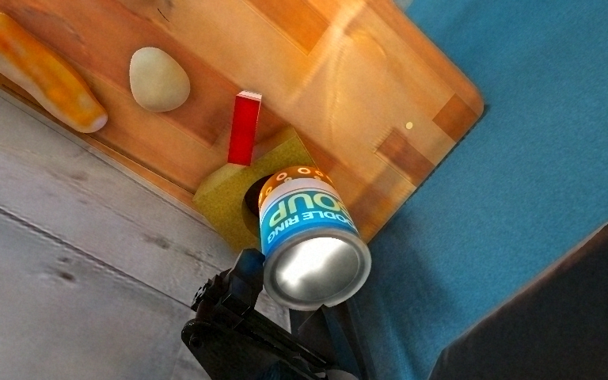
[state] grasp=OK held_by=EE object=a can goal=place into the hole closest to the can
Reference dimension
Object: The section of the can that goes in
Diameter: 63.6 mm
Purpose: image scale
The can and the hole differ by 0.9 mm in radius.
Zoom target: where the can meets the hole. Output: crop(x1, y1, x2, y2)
crop(200, 110, 400, 310)
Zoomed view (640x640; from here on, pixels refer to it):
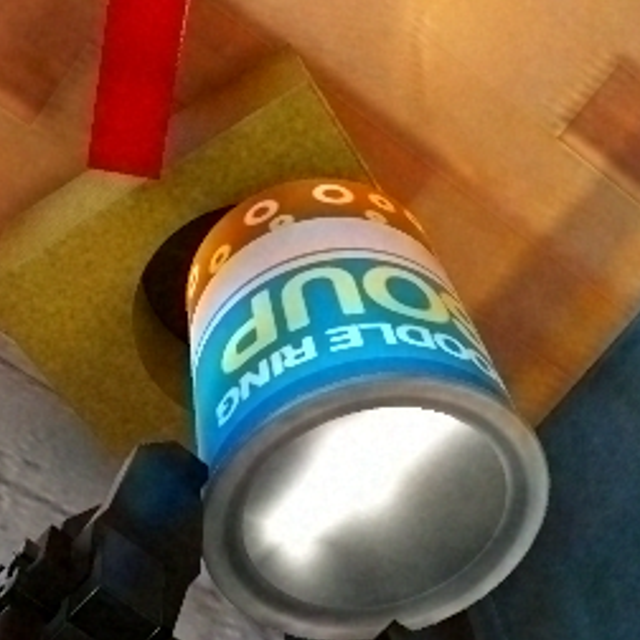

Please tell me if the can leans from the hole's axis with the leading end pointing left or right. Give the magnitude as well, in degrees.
0.9° left

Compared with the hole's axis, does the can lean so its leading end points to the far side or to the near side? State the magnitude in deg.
8.9° to the near side

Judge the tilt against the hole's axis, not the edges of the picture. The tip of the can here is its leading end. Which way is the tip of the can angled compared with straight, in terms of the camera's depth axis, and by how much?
Toward the camera, 8.9°

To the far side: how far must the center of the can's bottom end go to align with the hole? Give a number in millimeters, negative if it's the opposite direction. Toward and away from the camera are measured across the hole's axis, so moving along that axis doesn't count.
8.3

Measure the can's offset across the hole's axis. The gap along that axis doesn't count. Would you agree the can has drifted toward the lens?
Yes

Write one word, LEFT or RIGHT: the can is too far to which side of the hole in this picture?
RIGHT

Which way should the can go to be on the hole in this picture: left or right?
left
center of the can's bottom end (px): (313,291)
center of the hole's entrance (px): (258,319)
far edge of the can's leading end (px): (331,388)
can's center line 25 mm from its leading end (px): (329,348)
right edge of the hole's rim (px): (380,295)
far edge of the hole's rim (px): (281,424)
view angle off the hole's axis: 25.0°
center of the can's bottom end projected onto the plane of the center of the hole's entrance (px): (310,279)
